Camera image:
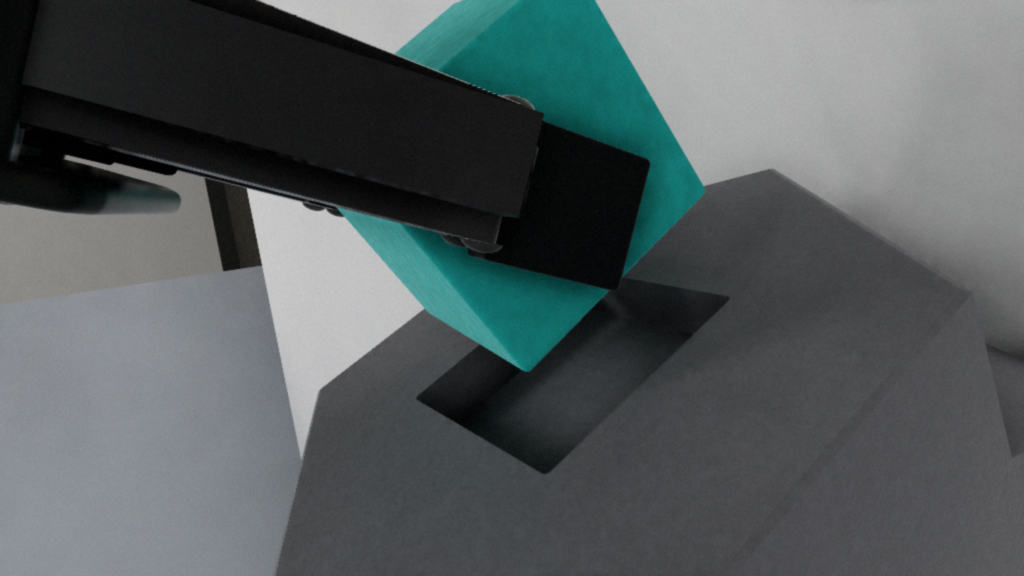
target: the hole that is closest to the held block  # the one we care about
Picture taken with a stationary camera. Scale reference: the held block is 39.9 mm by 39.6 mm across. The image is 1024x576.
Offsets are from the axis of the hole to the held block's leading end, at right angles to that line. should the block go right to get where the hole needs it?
no
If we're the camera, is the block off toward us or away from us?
away from us
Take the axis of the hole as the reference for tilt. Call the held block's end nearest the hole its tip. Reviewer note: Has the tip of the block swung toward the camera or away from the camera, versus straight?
The tip has swung 3° away from the camera.
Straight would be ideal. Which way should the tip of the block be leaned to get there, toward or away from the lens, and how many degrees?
Toward the lens, 3°
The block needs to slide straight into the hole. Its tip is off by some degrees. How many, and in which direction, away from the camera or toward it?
3 degrees, away from the camera.
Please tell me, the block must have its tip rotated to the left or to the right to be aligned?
To the left.
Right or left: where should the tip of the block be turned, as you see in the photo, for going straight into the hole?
left
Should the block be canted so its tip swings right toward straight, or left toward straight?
Left
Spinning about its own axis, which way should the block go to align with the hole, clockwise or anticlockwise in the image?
It should go anticlockwise.
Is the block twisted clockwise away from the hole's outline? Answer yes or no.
Yes
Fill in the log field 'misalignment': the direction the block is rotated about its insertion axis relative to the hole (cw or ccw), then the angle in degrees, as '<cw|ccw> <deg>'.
cw 6
